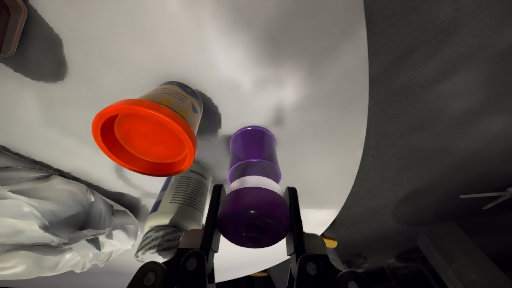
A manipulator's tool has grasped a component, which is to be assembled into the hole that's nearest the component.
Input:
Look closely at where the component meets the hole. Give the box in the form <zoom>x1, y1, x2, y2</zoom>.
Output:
<zoom>180, 140, 320, 280</zoom>
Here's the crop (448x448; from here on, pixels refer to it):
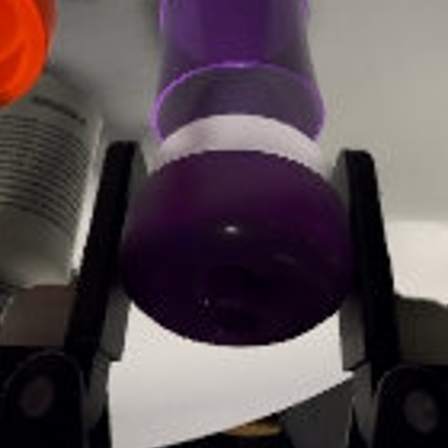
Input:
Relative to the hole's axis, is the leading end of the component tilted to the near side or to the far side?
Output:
far side
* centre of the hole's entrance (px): [238, 122]
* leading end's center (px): [239, 177]
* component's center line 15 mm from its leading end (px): [236, 237]
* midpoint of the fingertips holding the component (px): [240, 153]
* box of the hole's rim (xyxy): [156, 65, 319, 169]
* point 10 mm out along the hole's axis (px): [240, 156]
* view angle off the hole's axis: 51°
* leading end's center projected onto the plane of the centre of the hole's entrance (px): [237, 122]
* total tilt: 7°
